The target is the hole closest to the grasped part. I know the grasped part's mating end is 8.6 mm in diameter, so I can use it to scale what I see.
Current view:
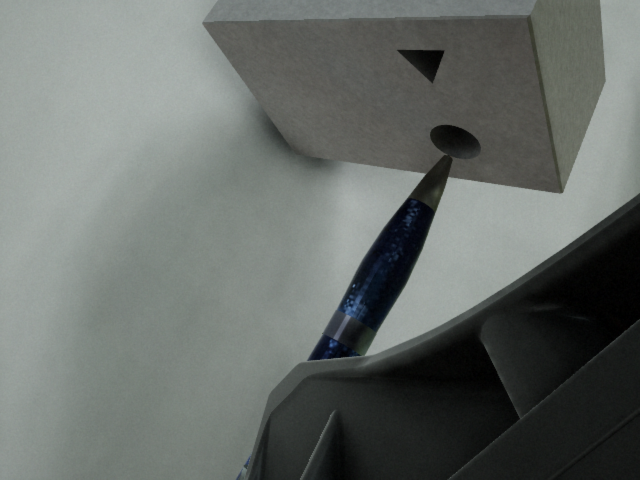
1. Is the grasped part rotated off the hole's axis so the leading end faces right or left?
right
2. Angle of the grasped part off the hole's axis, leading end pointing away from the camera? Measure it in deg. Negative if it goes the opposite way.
-7
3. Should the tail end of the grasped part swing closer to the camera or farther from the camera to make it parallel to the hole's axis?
closer
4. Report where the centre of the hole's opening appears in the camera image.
[455, 142]
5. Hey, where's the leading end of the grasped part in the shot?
[448, 157]
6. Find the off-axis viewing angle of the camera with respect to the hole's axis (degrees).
57
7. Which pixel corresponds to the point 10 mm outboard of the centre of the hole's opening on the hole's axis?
[439, 175]
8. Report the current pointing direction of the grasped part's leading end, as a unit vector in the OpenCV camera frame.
[0.50, -0.84, 0.20]
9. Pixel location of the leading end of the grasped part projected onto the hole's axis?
[448, 157]
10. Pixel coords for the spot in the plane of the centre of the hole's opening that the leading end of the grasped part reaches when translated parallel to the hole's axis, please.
[455, 143]
